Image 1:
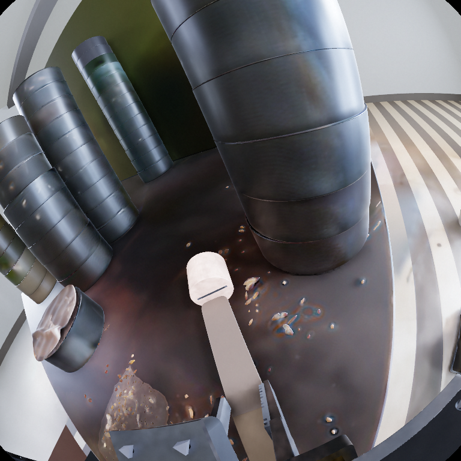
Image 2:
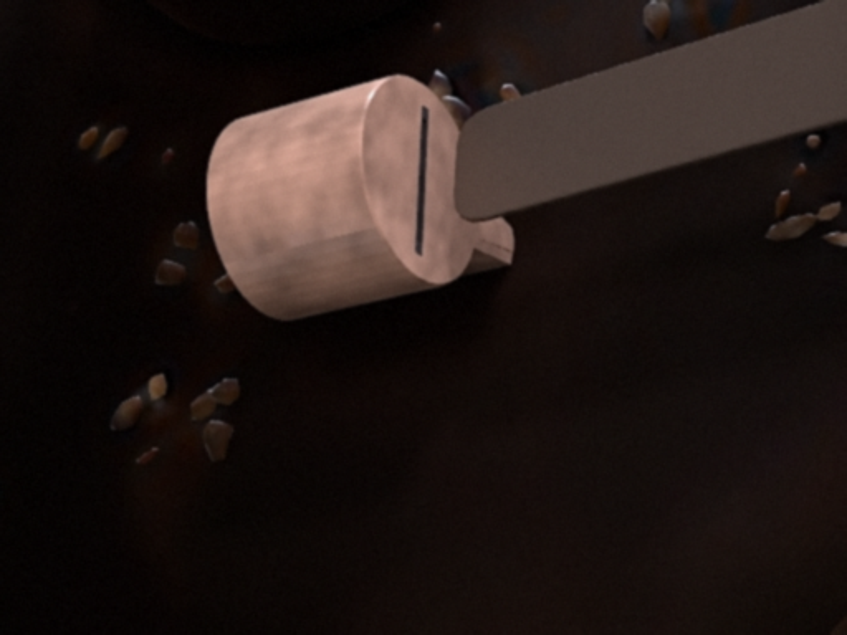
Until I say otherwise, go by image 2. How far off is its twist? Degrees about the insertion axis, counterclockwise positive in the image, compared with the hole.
-6

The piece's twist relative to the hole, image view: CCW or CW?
CW

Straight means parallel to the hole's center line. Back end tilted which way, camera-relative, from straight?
Away from the camera.

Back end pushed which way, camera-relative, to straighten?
Toward the camera.

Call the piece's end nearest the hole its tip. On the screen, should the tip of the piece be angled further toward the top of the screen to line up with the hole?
Yes

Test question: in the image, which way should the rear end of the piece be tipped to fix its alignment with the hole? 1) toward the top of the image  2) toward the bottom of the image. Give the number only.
2
